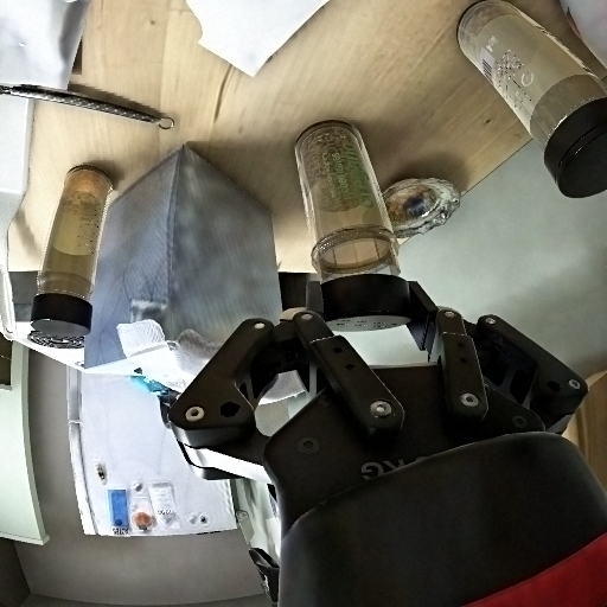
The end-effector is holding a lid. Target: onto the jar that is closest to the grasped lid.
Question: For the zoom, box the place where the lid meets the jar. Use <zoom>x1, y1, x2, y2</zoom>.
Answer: <zoom>300, 200, 450, 350</zoom>
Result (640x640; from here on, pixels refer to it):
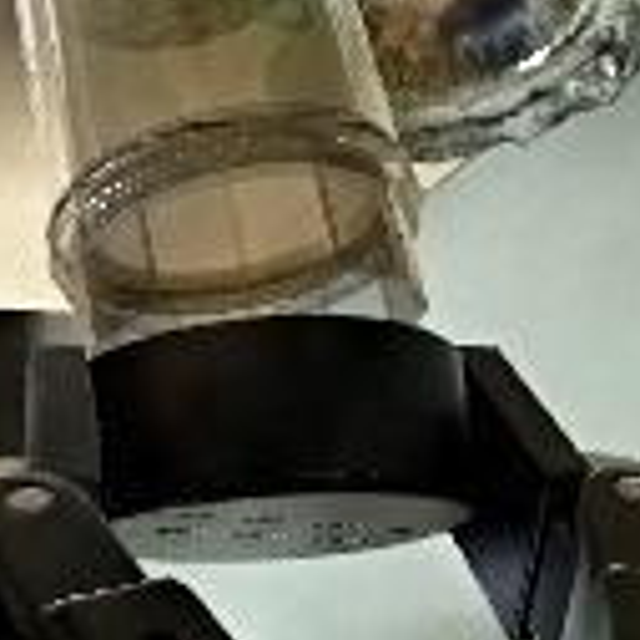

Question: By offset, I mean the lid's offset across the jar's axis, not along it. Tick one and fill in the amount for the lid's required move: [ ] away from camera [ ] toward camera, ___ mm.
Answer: Toward camera, 4.0 mm

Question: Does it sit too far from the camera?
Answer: Yes.

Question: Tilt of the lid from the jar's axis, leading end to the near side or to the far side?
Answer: near side

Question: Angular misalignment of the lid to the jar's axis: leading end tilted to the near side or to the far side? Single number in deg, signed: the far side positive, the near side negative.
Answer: -3

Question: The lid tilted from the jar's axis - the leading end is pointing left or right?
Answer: right

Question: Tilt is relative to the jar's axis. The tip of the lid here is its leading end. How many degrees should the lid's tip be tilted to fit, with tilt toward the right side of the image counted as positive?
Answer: -7°

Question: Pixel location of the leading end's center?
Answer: [265, 378]

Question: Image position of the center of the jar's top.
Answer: [258, 342]

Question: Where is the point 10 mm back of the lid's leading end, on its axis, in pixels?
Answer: [271, 455]

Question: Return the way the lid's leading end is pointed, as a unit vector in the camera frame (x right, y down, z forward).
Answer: [-0.02, -0.97, 0.24]

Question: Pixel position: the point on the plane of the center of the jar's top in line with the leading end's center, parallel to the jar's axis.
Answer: [260, 352]

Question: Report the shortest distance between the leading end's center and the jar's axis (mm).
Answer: 4.0

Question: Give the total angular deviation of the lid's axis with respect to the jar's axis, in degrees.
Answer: 7
